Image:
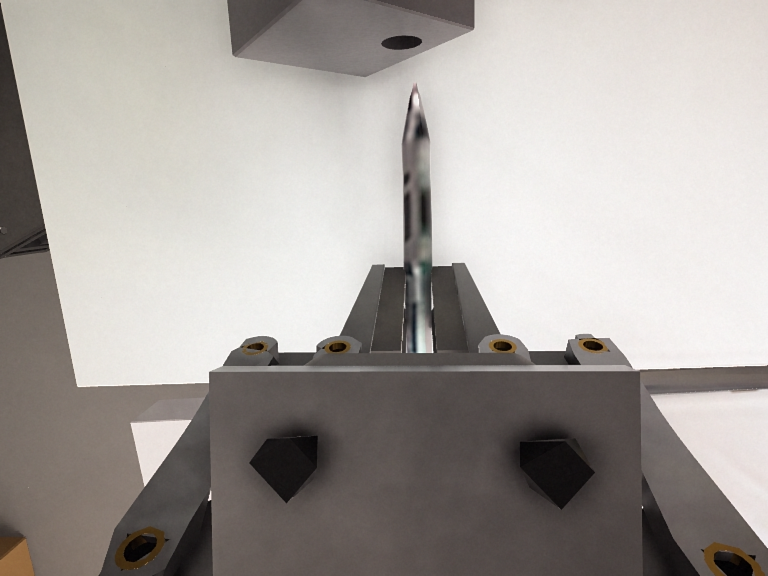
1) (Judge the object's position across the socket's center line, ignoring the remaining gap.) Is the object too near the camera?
No
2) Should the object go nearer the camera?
Yes
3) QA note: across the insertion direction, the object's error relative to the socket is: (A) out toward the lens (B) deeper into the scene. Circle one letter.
B
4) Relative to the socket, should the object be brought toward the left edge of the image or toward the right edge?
It should be brought toward the left edge.
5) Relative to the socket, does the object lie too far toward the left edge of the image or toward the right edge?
It lies too far toward the right edge.
